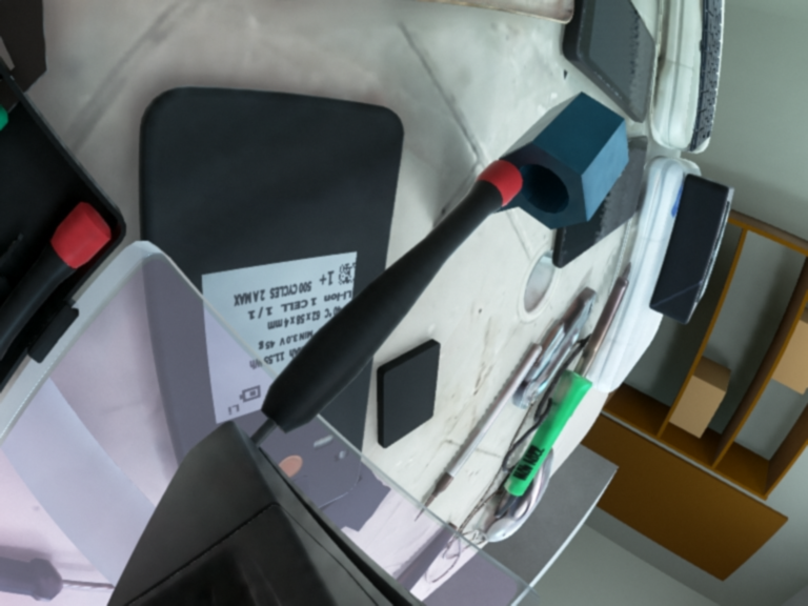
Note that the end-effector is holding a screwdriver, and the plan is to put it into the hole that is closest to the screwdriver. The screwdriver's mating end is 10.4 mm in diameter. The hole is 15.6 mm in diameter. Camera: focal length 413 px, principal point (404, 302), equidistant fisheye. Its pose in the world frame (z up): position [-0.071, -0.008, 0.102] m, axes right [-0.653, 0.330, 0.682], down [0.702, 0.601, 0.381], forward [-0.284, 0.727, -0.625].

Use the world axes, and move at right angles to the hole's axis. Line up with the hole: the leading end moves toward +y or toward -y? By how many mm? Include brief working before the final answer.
Move to the right ≈ 9.4 mm, along [0.00, 0.64, 0.77]
Move further from the camera ≈ -3.7 mm, along [0.00, 0.77, -0.64]
y: 9.4 × 0.64 + -3.7 × 0.77 = 3.2 mm
Final answer: +y, 3.2 mm
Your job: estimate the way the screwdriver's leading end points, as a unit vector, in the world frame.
[-0.98, 0.15, -0.14]
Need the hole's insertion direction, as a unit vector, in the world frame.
[-1.00, 0.00, 0.00]
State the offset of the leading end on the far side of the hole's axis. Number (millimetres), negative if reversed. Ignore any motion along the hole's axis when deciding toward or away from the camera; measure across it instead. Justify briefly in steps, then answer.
Leading end at (505, 175), hole at (542, 189)
Gap along the axis ≈ 2.1 mm
Pushed straight in, it lands at (509, 171)
Its miss has a component of 8.9 px further from the camera
Scale that way ≈ 2.4 px/mm
Offset = 8.9 / 2.4 = 3.7 mm
Final answer: 3.7
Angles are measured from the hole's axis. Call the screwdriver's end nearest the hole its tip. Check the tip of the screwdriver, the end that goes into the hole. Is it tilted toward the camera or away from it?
Away from it
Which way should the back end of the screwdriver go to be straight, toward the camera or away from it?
Away from the camera, by 12°.
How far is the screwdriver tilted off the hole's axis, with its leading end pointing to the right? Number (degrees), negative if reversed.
-1
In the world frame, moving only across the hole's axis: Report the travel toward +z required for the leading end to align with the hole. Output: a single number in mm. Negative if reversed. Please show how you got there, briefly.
Move to the right ≈ 9.4 mm, along [0.00, 0.64, 0.77]
Move further from the camera ≈ -3.7 mm, along [0.00, 0.77, -0.64]
z: 9.4 × 0.77 + -3.7 × -0.64 = 9.6 mm
Final answer: 9.6
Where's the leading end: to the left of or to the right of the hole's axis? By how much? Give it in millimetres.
Left, 9.4 mm
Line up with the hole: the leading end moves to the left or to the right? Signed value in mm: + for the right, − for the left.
9.4
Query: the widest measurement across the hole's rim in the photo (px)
61 px
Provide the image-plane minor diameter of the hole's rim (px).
38 px
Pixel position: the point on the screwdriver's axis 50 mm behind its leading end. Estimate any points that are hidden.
(389, 298)
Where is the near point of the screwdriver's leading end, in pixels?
(515, 163)
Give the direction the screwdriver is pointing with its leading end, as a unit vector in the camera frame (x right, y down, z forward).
[0.59, -0.65, 0.47]
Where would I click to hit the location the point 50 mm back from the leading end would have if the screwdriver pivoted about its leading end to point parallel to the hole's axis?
(377, 310)
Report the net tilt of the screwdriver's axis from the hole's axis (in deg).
12°
